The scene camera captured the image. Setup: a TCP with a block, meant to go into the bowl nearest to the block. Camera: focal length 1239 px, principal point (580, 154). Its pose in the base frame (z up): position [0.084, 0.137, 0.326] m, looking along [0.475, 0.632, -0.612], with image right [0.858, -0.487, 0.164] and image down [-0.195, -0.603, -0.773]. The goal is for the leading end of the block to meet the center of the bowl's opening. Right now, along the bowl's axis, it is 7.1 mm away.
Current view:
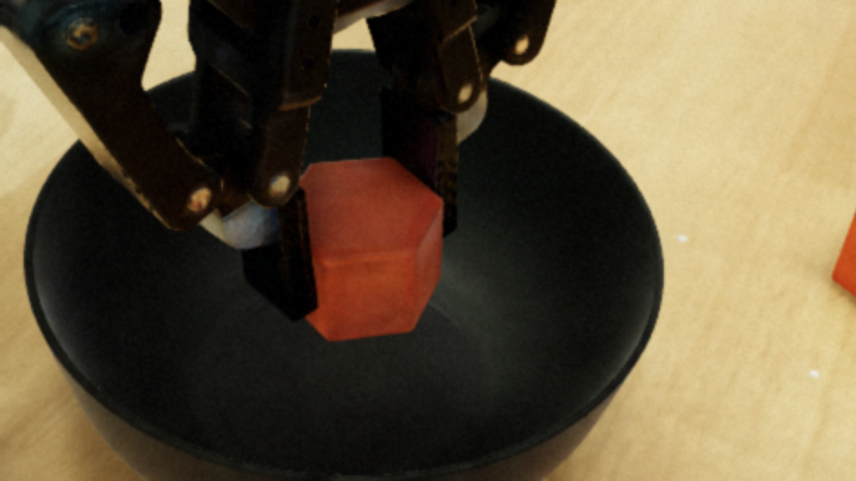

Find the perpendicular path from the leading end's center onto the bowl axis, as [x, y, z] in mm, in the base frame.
[11.9, 29.4, 0.0]

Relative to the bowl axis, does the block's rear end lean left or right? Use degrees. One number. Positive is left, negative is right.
3

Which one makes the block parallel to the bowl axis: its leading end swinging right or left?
Left

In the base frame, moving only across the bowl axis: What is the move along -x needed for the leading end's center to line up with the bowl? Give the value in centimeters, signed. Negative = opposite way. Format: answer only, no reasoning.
-1.2

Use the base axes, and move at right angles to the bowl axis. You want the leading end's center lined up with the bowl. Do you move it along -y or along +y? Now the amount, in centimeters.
2.9 cm +y

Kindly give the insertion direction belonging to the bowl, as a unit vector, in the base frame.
[0.00, 0.00, -1.00]

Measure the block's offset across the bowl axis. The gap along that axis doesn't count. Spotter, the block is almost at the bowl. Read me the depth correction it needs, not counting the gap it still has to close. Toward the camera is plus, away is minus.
-32 mm

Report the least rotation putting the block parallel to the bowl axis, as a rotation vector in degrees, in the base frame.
[0, 4, 0]

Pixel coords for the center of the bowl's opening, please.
(361, 223)

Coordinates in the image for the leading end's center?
(362, 287)

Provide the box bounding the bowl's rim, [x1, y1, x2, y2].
[32, 51, 656, 474]

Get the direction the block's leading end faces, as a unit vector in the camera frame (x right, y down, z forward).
[-0.11, 0.76, 0.65]

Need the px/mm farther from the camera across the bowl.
2.4

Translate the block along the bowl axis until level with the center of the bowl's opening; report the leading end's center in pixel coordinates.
(360, 307)
